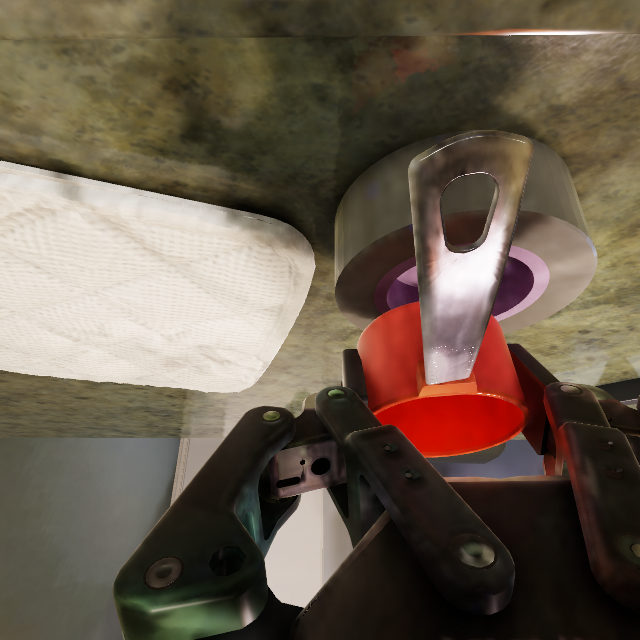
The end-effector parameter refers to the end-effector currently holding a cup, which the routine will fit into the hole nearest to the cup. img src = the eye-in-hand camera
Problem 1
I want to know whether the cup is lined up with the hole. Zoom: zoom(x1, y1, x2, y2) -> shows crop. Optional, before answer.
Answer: zoom(210, 230, 600, 620)
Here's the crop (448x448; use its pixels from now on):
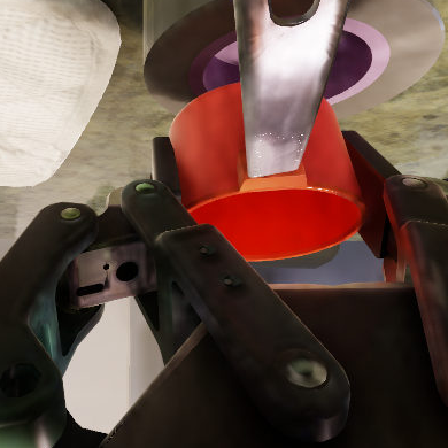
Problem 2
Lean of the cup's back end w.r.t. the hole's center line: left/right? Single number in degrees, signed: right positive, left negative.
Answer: +3
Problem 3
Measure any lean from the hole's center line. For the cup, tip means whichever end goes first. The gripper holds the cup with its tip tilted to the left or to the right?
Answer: The tip is tilted to the left.
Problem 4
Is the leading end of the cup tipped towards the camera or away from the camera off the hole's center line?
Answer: away
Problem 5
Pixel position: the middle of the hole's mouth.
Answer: (284, 73)
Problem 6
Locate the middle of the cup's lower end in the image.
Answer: (248, 123)
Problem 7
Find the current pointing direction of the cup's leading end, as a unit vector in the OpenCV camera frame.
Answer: [0.00, -0.81, 0.59]
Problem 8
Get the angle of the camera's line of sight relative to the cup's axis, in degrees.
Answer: 57 deg
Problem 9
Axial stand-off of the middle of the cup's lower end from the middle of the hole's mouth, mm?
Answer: 17 mm
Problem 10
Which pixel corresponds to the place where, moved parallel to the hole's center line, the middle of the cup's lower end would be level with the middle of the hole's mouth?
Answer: (243, 78)
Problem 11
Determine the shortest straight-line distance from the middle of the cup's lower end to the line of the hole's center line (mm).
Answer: 13 mm
